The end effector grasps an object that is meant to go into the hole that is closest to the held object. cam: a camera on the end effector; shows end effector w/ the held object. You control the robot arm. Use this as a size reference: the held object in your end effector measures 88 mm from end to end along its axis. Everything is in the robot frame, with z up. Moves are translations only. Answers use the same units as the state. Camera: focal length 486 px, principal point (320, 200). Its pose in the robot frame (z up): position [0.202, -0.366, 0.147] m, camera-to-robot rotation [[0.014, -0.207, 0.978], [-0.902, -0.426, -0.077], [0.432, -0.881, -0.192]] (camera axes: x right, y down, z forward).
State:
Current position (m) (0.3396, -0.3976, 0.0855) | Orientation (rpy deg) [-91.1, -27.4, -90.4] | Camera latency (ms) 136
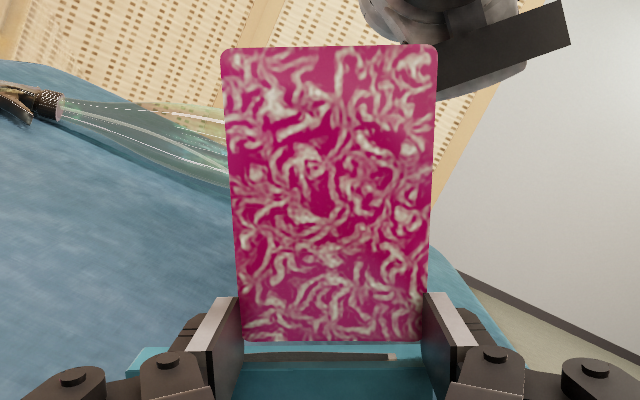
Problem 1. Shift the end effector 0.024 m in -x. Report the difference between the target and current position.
(-0.0240, 0.0000, 0.0000)
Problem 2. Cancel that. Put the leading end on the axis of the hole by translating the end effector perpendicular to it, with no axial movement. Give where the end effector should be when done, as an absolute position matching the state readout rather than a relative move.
(0.3413, -0.3857, 0.0794)
